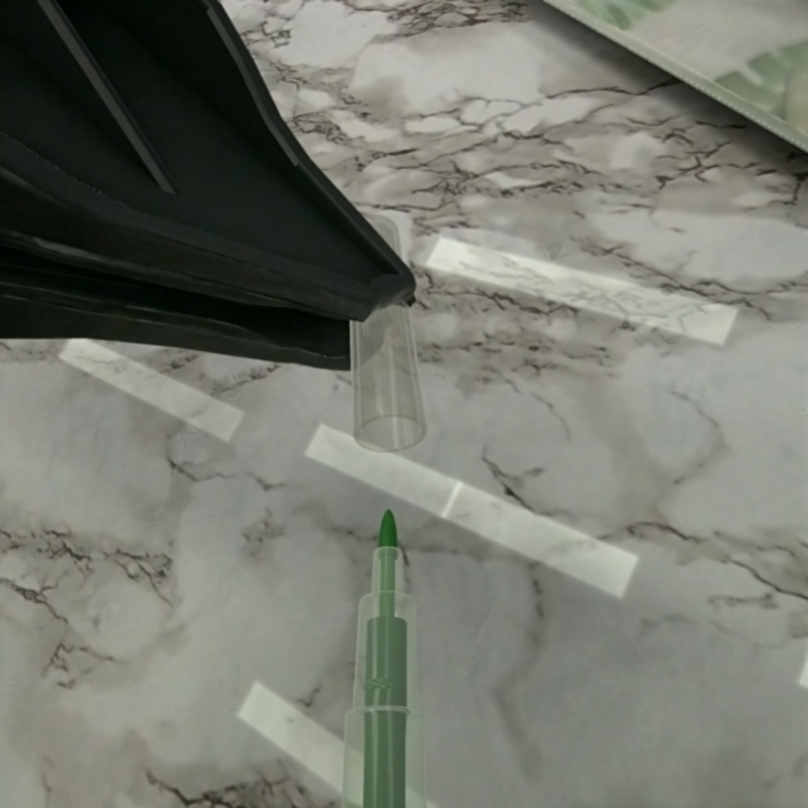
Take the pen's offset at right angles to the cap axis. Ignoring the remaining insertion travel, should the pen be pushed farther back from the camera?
No.

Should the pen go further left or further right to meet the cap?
right

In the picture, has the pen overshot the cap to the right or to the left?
It has overshot to the left.

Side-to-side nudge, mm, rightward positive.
1.2 mm

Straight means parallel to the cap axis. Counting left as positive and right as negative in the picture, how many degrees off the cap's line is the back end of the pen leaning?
5.2°

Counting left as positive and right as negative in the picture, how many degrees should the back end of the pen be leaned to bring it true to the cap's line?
-5.2°
